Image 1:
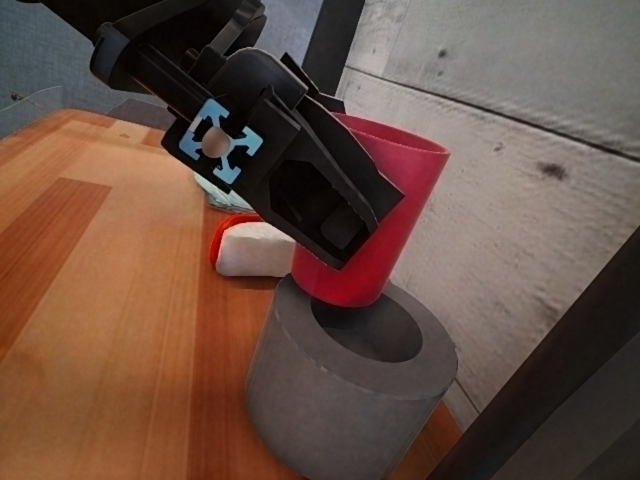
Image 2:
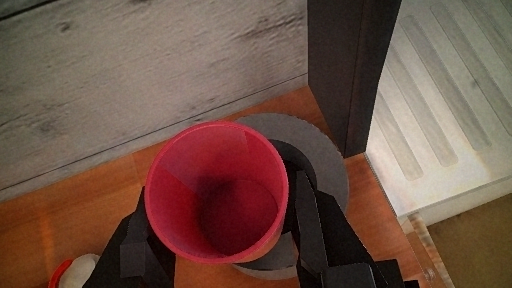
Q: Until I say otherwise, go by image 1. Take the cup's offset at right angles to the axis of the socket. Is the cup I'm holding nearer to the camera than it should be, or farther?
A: It's farther than it should be.
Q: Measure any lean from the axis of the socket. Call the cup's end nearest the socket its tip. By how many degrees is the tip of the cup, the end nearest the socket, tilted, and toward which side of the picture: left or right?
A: 3° to the right
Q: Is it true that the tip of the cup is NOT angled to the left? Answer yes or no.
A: yes
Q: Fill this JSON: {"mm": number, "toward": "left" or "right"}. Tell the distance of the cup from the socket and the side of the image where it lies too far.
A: {"mm": 15.5, "toward": "left"}
